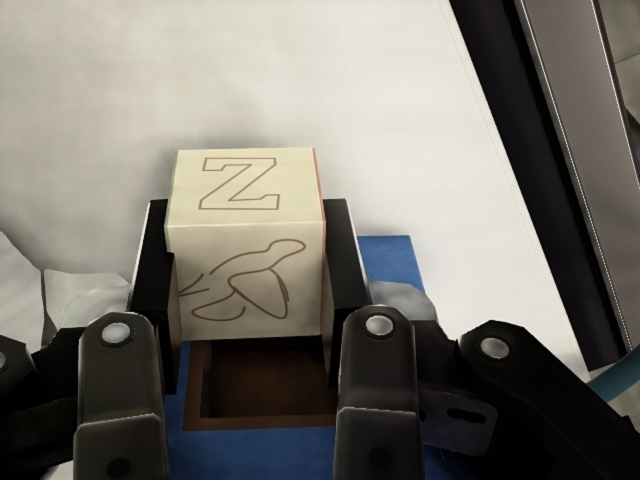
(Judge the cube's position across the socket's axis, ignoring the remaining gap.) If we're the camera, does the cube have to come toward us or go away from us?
toward us
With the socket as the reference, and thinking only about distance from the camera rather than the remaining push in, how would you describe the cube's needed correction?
Closer to the camera
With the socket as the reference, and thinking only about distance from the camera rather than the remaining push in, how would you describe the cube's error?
Further from the camera than the target
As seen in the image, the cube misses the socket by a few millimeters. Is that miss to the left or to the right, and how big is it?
To the left, 7.8 mm
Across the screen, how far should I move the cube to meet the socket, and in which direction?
7.8 mm to the right
